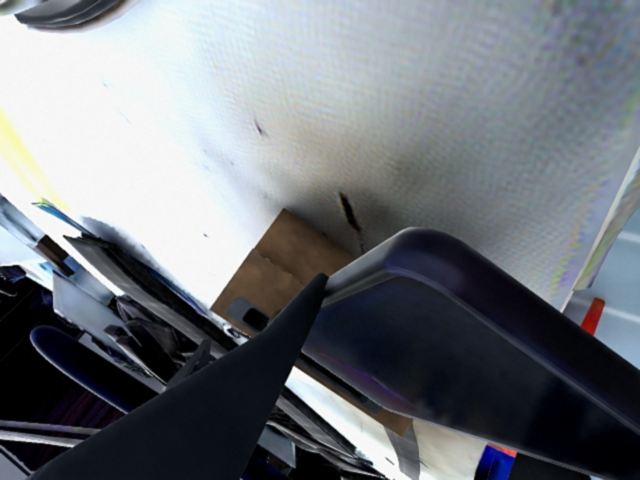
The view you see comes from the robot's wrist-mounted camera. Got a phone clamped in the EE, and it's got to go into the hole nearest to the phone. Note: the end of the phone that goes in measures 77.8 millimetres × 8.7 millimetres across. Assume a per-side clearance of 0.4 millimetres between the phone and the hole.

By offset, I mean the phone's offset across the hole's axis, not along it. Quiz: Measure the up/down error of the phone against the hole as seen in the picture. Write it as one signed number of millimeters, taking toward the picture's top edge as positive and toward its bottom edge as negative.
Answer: -3 mm

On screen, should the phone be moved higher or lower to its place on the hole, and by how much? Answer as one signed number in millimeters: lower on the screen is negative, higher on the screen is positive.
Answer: +3 mm

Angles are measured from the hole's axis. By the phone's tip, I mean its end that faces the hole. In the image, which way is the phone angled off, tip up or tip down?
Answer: Tip down

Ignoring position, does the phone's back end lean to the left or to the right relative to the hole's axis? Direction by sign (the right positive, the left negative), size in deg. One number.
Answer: +6

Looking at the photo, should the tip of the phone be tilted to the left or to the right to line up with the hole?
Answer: To the right.
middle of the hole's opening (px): [308, 355]
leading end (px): [330, 361]
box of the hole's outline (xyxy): [240, 305, 374, 404]
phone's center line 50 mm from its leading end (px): [364, 363]
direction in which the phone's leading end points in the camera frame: [-0.25, 0.26, 0.93]

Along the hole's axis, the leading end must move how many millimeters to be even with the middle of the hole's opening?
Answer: Hard to tell when looking along the axis: probably 0 to 23 mm. A look from the side would settle it.
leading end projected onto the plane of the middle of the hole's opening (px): [329, 360]
